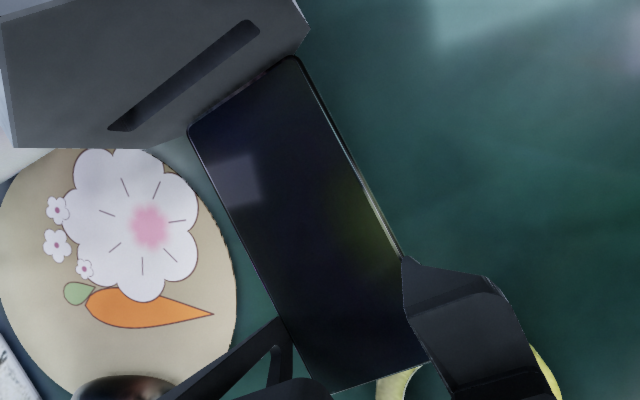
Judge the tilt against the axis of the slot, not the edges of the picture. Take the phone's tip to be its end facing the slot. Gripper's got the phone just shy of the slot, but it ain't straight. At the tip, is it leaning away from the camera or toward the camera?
Away
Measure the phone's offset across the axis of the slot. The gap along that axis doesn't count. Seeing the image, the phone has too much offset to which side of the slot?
The right
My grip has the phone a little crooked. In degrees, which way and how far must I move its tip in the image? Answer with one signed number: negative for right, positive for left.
2°
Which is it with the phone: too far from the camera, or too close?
Too far from the camera, 29 mm.
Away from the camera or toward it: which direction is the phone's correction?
Toward the camera.
